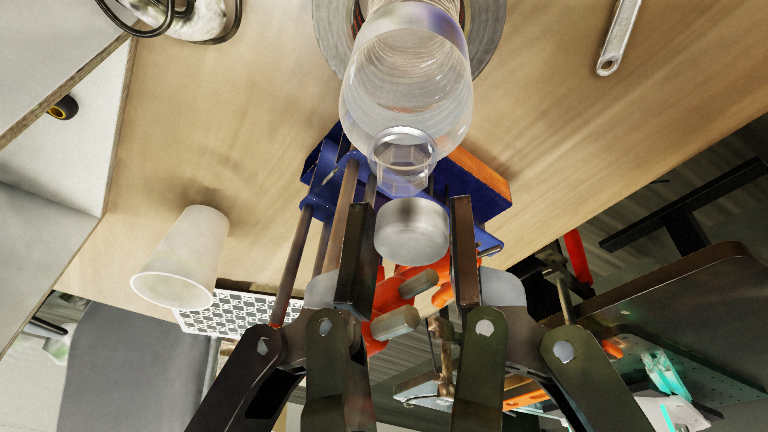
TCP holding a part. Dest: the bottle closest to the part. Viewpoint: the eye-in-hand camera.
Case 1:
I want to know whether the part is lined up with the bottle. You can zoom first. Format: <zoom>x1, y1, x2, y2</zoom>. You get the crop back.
<zoom>340, 130, 490, 280</zoom>
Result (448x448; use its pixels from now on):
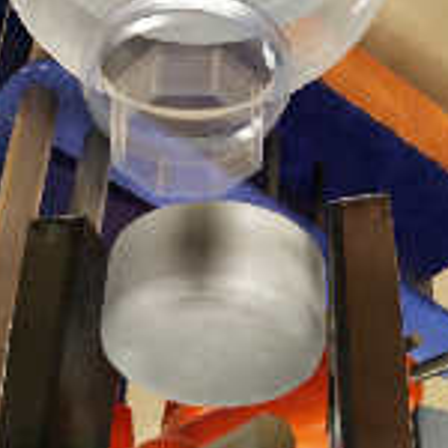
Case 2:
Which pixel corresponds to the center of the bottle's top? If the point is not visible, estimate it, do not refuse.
(187, 146)
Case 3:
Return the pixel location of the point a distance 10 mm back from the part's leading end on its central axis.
(211, 341)
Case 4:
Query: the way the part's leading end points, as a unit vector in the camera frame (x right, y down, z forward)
[0.10, -0.79, 0.60]
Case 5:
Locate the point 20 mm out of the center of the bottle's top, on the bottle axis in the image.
(182, 257)
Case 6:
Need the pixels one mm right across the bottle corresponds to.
7.4
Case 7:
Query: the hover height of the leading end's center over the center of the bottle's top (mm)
22 mm
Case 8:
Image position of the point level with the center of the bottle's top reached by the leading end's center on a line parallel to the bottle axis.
(218, 145)
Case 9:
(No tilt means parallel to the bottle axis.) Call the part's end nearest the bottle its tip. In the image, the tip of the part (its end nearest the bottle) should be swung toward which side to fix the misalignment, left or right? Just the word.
left
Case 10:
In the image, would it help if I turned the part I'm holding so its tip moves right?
No
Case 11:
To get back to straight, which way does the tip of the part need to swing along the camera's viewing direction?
Away from the camera
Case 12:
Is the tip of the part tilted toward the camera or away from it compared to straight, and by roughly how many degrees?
Toward the camera, 4°
